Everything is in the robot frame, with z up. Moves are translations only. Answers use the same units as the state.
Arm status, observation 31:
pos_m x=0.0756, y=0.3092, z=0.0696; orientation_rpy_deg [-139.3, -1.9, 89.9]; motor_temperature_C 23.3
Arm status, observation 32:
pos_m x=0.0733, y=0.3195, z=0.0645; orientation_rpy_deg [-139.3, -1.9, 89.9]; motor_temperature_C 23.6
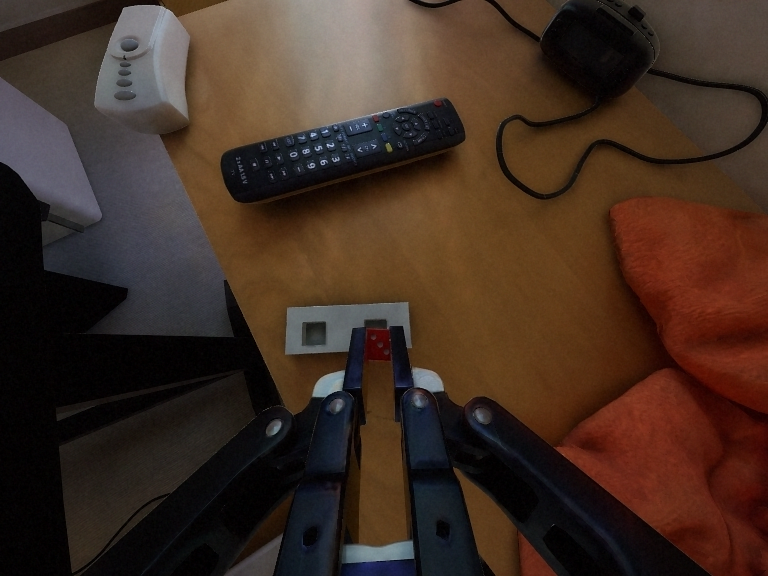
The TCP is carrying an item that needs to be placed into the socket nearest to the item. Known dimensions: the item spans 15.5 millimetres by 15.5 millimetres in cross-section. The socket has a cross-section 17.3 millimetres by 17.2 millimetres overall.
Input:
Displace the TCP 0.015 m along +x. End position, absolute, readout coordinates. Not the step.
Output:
x=0.0883, y=0.3195, z=0.0645
